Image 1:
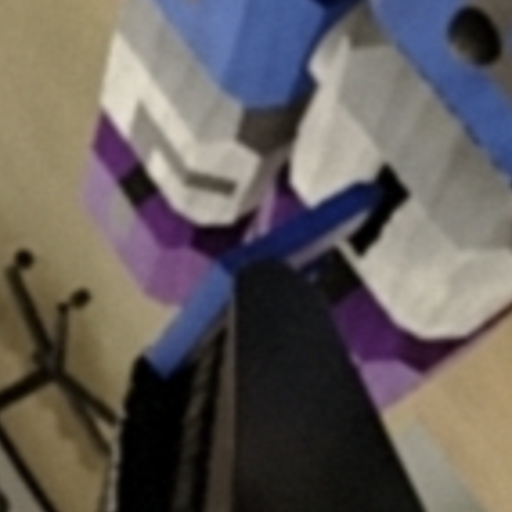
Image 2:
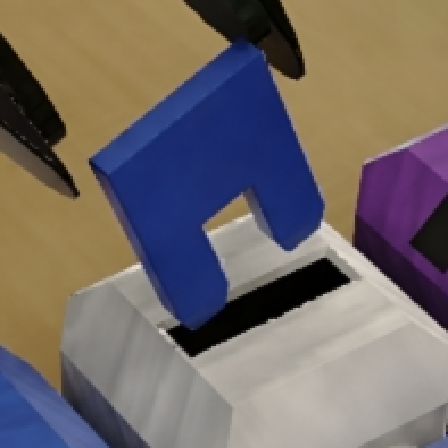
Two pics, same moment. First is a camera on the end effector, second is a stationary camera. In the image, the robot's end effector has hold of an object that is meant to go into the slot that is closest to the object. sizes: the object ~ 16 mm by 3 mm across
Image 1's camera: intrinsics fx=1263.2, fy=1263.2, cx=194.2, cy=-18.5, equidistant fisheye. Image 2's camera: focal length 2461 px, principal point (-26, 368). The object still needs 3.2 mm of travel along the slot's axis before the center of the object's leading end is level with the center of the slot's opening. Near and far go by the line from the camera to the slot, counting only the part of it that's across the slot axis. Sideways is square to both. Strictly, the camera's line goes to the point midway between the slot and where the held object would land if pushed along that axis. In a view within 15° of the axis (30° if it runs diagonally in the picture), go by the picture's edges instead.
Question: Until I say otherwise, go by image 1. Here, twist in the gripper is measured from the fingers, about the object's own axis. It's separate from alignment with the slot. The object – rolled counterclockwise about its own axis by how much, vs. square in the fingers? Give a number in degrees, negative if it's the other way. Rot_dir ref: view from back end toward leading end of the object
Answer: 1
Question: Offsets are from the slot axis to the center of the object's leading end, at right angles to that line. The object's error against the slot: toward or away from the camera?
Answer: Toward
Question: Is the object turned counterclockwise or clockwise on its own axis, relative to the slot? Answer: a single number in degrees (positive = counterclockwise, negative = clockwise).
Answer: 2
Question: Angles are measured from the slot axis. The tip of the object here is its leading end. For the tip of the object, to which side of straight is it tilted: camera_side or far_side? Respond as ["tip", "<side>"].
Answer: ["tip", "far_side"]
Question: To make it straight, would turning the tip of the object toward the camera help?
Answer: Yes
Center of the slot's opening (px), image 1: (369, 215)
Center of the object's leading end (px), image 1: (346, 228)
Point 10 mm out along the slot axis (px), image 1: (289, 264)
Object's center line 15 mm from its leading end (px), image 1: (244, 289)
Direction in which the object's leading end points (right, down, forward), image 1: [0.68, -0.23, 0.70]
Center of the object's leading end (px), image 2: (254, 276)
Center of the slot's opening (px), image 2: (259, 301)
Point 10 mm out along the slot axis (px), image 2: (263, 214)
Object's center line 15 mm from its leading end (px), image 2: (202, 164)
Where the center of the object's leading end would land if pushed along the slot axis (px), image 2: (253, 304)
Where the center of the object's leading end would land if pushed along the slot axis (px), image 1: (371, 212)
